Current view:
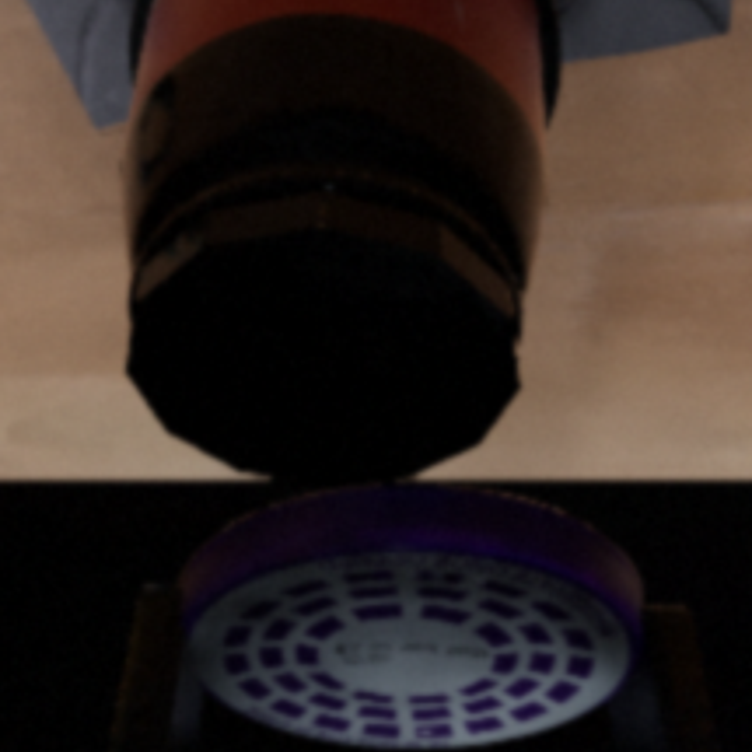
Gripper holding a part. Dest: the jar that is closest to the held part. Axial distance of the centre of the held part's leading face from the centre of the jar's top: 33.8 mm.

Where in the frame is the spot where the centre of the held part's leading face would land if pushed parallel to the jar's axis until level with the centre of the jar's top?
[407, 429]
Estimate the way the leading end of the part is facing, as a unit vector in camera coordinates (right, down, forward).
[0.04, -0.86, 0.51]
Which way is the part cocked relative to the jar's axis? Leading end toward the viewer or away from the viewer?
Away
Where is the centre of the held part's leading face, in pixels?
[406, 616]
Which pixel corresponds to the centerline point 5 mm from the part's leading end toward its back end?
[406, 646]
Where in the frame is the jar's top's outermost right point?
[520, 387]
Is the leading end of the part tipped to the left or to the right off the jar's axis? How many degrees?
0 deg
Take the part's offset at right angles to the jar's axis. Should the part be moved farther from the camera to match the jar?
No
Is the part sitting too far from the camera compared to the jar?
Yes
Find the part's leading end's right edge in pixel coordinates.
[634, 623]
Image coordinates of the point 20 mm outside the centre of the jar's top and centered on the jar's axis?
[315, 491]
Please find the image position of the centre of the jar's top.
[322, 381]
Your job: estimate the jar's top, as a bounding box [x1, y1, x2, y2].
[126, 227, 521, 487]
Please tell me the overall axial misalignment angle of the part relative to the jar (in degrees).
3
